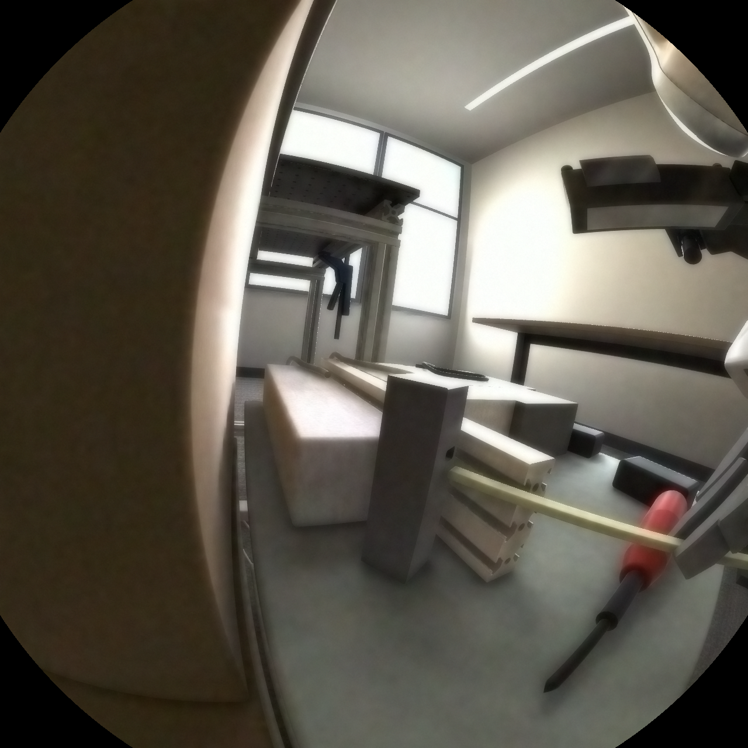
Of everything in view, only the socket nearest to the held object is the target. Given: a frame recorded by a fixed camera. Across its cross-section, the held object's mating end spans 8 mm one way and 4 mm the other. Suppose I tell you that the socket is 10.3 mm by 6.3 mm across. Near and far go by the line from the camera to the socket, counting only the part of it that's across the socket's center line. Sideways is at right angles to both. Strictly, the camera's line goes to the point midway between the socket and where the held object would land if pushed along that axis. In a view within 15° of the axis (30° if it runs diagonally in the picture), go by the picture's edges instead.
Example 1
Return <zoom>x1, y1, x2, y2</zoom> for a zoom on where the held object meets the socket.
<zoom>420, 420, 520, 520</zoom>
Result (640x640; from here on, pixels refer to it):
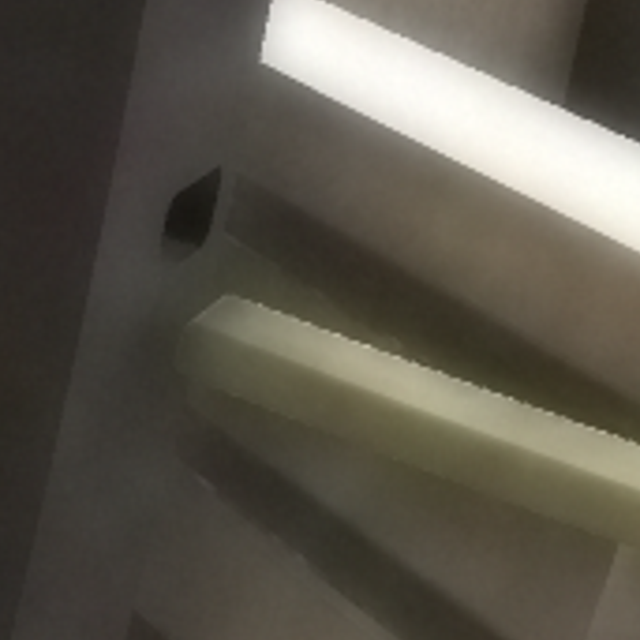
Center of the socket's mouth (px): (189, 221)
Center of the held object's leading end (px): (196, 329)
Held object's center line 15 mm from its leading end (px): (392, 405)
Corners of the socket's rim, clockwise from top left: (169, 197), (224, 161), (207, 242), (151, 283)
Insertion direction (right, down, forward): [-0.80, -0.18, 0.57]
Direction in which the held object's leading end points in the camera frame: [-0.78, -0.23, 0.58]
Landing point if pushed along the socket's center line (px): (161, 317)

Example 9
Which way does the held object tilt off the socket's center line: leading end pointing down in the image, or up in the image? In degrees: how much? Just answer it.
3° up

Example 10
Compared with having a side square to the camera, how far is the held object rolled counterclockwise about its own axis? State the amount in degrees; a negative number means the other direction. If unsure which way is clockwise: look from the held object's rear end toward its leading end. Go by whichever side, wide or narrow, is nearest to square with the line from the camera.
+26
